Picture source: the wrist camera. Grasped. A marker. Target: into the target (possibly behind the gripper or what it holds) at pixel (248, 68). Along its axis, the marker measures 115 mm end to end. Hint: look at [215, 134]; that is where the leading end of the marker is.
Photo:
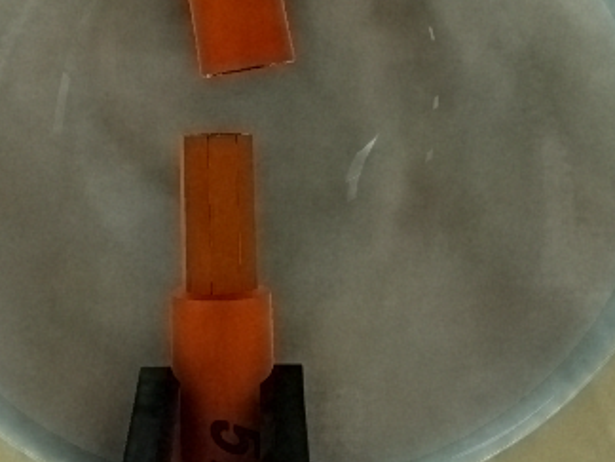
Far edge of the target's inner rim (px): [247, 70]
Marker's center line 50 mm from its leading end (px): [223, 431]
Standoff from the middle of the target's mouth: 10.5 mm
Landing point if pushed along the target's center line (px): [205, 76]
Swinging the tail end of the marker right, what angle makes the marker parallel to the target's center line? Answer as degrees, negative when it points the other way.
8
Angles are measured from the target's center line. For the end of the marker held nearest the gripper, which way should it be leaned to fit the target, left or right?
right
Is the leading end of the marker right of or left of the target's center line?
Left
